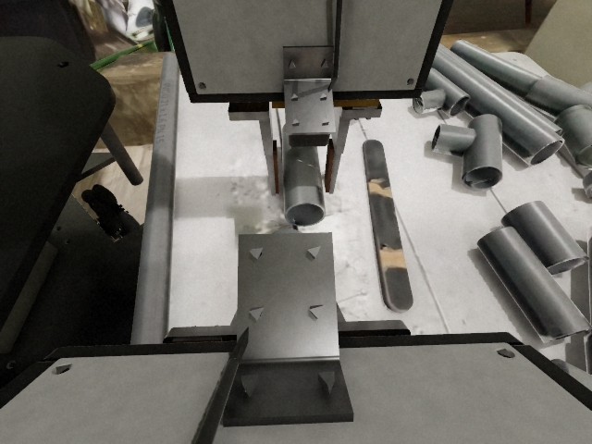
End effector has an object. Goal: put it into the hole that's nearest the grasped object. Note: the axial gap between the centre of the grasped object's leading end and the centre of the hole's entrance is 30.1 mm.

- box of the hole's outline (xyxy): [287, 203, 323, 224]
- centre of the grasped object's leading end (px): [287, 240]
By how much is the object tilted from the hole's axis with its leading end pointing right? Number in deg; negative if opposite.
1
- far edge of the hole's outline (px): [305, 224]
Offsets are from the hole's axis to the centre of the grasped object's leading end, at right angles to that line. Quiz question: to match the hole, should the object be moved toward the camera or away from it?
Away from it
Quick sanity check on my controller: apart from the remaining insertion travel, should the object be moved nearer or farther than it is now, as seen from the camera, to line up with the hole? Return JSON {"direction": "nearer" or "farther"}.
{"direction": "farther"}
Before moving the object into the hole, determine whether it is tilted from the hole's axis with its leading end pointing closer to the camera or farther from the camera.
farther
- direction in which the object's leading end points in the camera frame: [-0.03, -0.78, 0.63]
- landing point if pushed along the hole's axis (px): [286, 205]
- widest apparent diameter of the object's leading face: 39 px
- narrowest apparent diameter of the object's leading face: 22 px
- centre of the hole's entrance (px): [305, 214]
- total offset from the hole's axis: 19.2 mm
